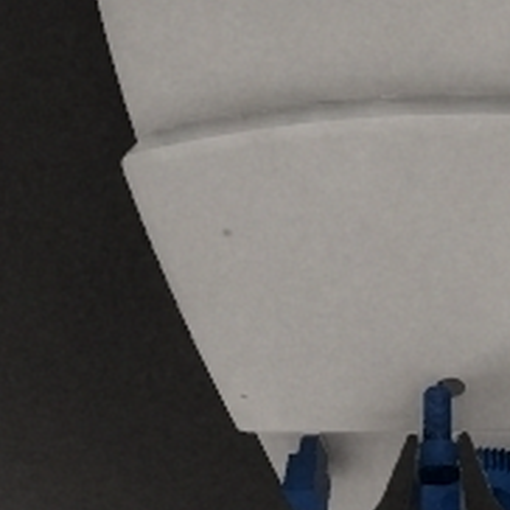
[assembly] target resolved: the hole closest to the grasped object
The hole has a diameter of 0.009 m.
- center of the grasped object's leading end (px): (437, 393)
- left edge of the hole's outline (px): (435, 388)
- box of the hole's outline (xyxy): [435, 378, 465, 397]
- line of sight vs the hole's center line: 49 degrees
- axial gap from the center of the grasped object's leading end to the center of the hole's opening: 1 mm
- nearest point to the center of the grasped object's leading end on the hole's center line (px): (450, 389)
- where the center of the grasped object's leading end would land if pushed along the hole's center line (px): (437, 391)
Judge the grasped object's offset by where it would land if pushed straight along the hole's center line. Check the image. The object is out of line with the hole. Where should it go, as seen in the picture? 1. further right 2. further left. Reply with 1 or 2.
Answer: 1
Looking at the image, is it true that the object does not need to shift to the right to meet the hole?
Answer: No
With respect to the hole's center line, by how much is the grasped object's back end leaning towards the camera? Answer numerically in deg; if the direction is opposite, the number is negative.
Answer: -2
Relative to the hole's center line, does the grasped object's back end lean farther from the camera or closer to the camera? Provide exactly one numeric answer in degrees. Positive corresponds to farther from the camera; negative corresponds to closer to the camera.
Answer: 2
